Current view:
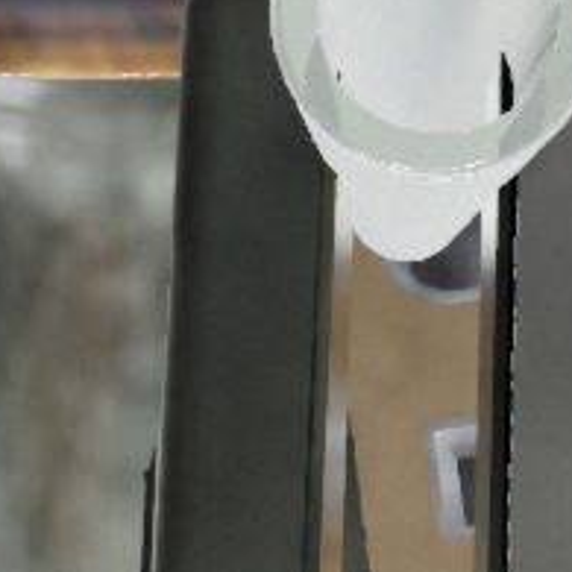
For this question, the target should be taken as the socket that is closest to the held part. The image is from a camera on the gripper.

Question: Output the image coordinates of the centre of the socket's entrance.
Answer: (452, 224)
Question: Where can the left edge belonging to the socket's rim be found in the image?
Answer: (385, 227)
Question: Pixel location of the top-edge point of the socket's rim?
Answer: (450, 158)
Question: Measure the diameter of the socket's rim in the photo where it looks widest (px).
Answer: 136
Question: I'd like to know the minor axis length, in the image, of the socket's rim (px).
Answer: 131
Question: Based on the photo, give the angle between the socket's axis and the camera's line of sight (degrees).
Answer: 14
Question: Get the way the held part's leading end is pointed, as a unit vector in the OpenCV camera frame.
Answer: [0.07, 0.12, 0.99]
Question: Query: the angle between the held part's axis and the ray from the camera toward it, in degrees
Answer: 2
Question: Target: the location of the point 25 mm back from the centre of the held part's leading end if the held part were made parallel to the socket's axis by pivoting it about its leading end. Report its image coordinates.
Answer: (362, 129)
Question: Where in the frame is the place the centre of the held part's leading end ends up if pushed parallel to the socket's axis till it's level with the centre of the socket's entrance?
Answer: (418, 223)
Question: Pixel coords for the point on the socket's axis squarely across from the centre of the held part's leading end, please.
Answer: (440, 203)
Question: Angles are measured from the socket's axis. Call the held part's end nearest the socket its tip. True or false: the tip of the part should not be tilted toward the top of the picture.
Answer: True
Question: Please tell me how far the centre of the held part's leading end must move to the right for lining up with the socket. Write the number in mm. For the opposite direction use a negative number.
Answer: 3
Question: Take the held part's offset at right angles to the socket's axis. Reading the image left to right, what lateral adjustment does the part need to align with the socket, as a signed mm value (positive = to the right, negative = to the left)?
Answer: +3 mm
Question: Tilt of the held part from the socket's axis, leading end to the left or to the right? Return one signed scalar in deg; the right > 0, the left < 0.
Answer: -8
